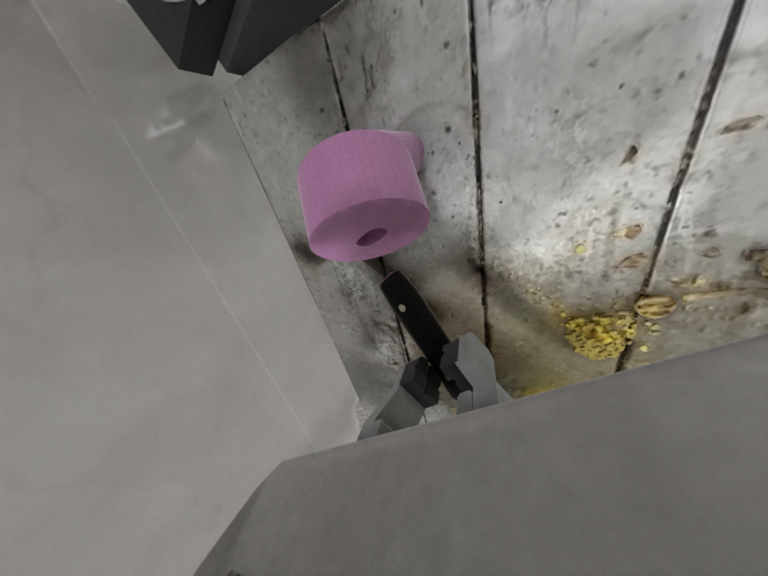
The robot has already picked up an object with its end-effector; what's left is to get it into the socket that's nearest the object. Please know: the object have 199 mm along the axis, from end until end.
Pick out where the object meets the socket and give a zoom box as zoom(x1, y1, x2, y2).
zoom(240, 110, 500, 370)
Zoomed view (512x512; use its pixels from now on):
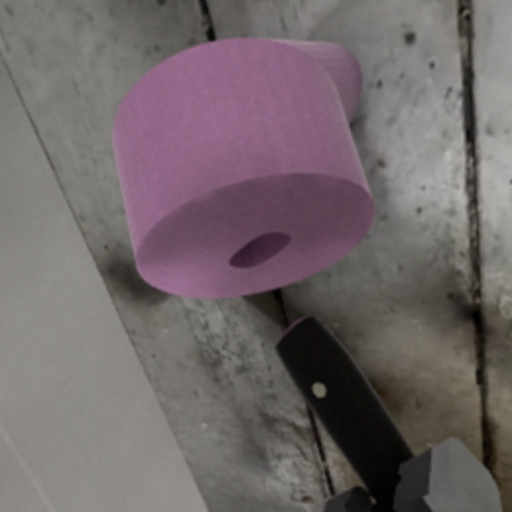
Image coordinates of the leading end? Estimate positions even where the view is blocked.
(292,326)
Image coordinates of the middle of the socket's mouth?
(259,251)
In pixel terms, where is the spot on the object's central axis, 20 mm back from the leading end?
(331,386)
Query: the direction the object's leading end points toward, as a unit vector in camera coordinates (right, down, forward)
[-0.53, -0.83, 0.19]
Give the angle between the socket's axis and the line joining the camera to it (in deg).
65
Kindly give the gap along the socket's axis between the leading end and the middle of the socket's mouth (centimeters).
2.5
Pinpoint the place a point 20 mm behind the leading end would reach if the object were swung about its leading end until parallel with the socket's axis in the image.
(311,394)
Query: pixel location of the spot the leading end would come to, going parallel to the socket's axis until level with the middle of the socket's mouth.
(271,247)
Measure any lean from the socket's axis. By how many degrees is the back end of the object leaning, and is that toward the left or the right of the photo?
17°, toward the right.
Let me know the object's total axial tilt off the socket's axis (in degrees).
17
